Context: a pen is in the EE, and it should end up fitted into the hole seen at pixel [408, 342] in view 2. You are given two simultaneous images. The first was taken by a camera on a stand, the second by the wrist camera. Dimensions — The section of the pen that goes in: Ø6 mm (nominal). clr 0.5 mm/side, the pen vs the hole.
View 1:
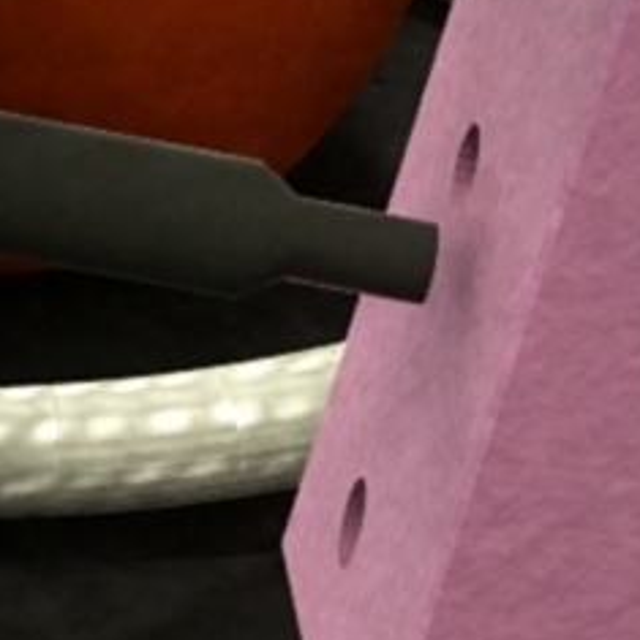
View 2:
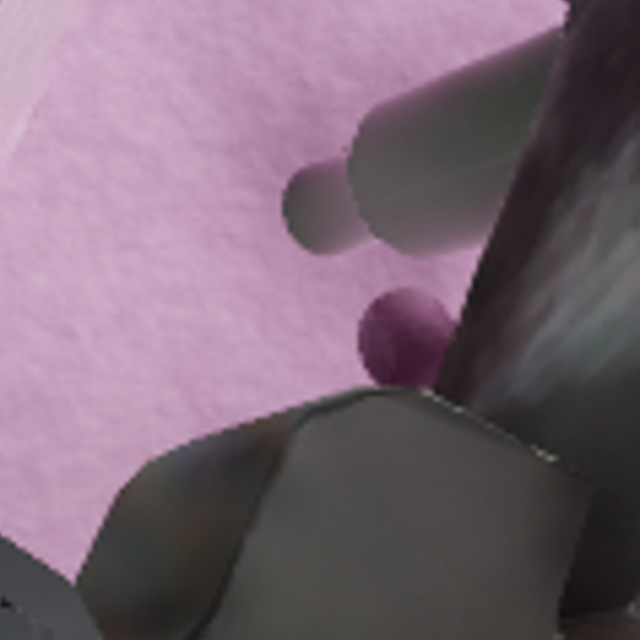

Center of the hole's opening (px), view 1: (464, 170)
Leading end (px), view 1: (429, 264)
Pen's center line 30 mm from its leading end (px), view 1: (16, 186)
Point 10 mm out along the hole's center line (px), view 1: (332, 140)
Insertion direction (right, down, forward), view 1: [0.96, 0.22, 0.17]
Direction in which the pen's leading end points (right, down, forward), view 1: [0.98, 0.19, 0.11]
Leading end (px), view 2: (325, 209)
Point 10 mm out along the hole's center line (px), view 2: (477, 329)
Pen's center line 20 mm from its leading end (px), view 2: (485, 153)
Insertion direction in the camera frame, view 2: [-0.43, 0.23, 0.87]
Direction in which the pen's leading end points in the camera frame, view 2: [-0.48, 0.26, 0.84]
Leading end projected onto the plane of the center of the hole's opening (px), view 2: (309, 215)
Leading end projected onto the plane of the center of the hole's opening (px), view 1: (465, 272)
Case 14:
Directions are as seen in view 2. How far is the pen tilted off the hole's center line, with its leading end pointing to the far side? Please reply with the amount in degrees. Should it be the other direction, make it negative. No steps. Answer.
-4
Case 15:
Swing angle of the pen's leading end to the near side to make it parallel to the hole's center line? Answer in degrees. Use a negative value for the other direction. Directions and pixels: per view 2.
-4
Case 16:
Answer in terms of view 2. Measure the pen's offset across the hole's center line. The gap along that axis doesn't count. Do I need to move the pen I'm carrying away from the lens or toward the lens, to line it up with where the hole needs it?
I need to move it away from the lens.
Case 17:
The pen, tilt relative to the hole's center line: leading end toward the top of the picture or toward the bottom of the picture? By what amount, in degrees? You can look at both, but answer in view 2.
Down, 1°
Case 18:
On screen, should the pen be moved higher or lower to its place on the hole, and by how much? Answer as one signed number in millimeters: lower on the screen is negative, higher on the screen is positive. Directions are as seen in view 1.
+7.1 mm
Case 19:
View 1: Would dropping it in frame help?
No
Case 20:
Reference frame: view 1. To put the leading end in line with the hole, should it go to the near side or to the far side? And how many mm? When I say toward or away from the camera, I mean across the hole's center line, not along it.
Far side, 7.4 mm
